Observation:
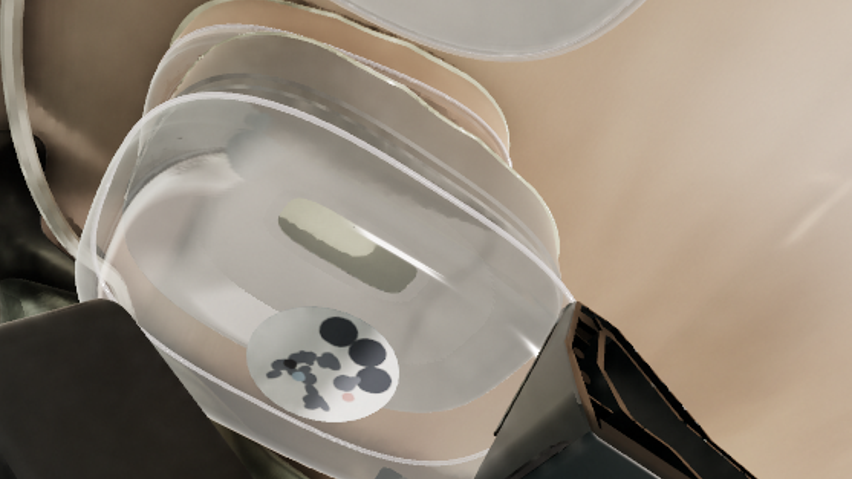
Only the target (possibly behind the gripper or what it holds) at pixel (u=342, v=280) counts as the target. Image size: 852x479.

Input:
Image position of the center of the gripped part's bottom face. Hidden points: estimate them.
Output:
[336, 312]
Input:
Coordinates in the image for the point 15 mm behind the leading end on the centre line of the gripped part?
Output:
[326, 348]
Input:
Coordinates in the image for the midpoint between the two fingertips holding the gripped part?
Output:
[477, 414]
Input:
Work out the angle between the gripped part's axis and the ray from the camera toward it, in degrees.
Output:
39°
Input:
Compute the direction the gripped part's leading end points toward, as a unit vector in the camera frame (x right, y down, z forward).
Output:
[0.14, -0.55, 0.83]
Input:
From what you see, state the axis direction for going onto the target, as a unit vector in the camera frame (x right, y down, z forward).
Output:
[0.10, -0.58, 0.81]
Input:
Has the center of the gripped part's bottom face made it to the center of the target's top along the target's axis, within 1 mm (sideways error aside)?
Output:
no
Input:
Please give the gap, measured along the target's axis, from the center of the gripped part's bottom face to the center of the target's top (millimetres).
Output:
17 mm
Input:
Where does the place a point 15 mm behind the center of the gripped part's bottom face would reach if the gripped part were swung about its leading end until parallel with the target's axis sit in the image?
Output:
[329, 350]
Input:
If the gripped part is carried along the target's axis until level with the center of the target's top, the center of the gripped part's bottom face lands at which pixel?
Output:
[343, 275]
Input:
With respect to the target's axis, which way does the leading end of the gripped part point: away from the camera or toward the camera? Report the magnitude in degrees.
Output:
away, 2°
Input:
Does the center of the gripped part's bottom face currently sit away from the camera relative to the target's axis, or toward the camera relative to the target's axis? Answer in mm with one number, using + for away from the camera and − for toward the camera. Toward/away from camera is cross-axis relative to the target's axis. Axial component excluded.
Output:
-2
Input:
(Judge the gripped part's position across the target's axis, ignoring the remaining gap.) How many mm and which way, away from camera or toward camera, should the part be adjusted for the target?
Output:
2 mm away from the camera.
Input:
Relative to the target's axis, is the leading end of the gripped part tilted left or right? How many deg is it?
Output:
right, 3°
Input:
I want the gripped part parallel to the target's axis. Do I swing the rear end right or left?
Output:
right
